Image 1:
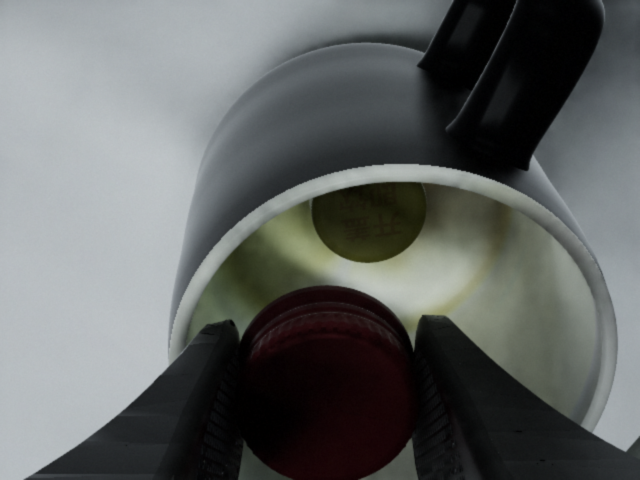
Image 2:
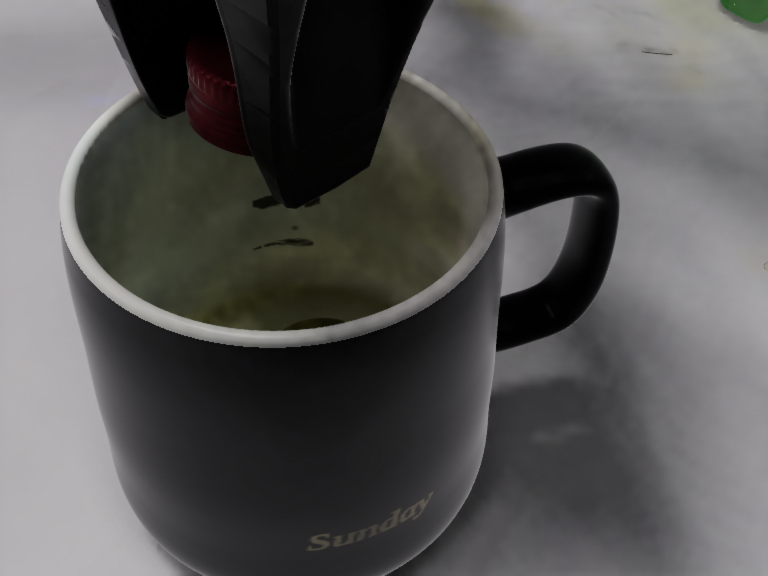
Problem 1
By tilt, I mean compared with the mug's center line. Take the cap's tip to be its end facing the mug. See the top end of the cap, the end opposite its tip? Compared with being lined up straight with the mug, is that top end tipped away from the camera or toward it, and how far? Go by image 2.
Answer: Away from the camera, 3 degrees.

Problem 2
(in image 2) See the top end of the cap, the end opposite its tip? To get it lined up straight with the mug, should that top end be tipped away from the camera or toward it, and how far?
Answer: Toward the camera, 3 degrees.

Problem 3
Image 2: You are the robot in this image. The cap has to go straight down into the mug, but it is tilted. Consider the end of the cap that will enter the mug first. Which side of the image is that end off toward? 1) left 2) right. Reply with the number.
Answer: 1

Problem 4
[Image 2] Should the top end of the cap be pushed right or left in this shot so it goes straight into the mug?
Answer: Left.

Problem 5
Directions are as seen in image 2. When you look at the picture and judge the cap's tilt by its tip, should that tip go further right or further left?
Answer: The tip should go further right.

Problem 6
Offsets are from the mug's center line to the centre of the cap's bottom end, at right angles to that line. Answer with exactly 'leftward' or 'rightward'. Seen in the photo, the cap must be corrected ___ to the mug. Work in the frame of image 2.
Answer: rightward

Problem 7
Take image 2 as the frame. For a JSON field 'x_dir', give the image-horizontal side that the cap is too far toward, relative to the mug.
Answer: left

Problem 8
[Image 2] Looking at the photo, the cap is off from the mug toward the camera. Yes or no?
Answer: No
